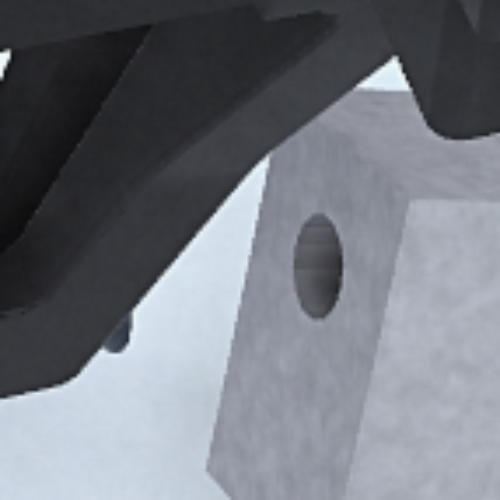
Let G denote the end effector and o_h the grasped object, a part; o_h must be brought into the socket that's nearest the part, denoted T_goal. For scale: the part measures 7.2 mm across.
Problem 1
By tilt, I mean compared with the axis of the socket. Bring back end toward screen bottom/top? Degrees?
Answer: Toward screen top, 5.1°
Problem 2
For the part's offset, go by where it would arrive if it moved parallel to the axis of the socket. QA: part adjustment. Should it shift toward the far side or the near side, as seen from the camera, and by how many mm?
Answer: Near side, 2.6 mm
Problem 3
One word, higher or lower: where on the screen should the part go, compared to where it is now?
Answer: higher
